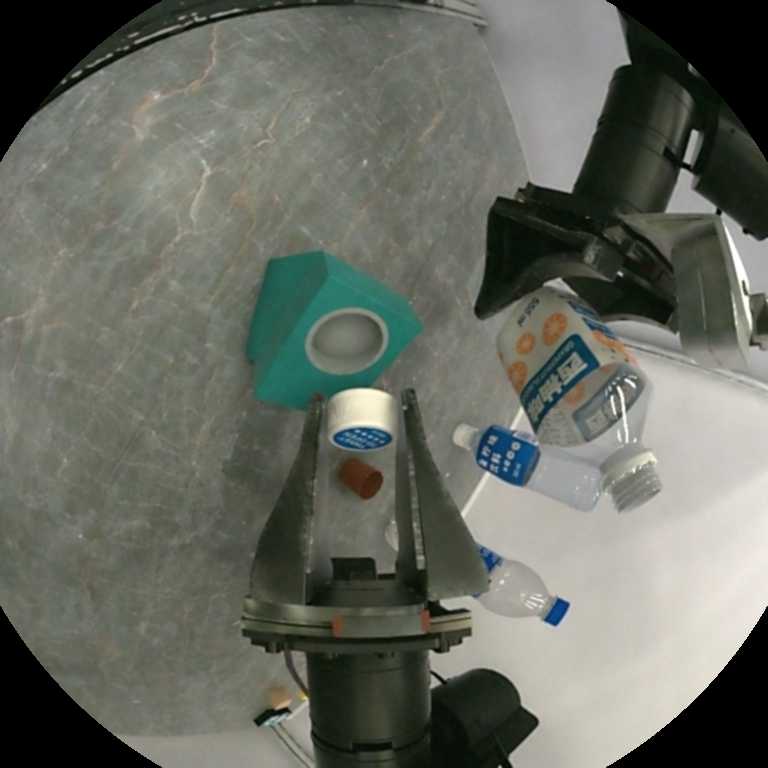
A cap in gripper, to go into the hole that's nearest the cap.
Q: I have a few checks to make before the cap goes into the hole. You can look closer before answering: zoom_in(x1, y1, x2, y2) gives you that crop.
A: zoom_in(250, 260, 470, 480)
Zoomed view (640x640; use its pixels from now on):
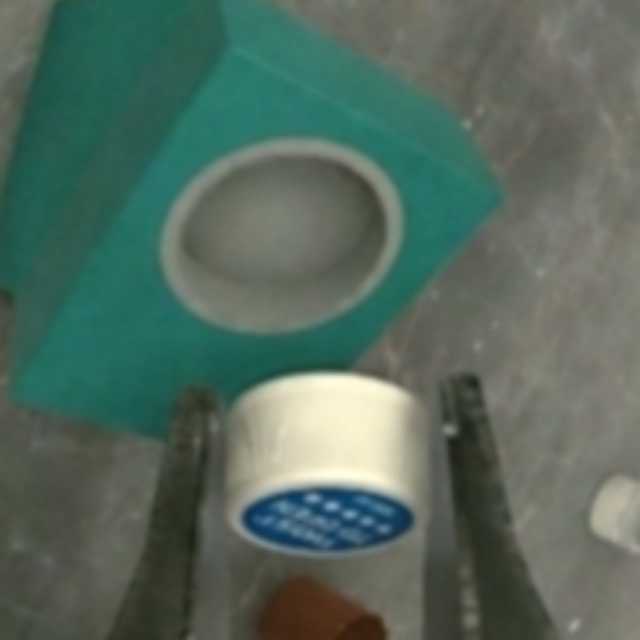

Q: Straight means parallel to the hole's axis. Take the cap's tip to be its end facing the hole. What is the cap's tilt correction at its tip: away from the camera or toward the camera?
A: The tip needs 9° away from the camera.

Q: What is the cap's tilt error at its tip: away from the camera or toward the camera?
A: The tip is off by 9° toward the camera.

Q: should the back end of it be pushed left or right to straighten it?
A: right

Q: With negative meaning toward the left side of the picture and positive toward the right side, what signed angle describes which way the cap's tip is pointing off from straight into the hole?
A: +14°

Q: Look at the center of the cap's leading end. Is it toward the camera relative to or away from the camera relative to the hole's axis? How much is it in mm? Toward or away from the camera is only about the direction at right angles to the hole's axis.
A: Away, 16.1 mm

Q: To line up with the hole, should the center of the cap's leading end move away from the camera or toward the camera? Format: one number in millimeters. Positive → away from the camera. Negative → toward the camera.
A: -16.1
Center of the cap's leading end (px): (327, 426)
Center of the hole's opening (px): (284, 244)
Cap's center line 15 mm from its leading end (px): (327, 518)
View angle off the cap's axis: 62°
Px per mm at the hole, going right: 6.4
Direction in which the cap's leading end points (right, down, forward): [-0.03, -0.84, 0.54]
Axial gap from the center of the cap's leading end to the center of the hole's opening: 24.6 mm
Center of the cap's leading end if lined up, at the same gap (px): (314, 354)
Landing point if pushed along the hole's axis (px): (297, 316)
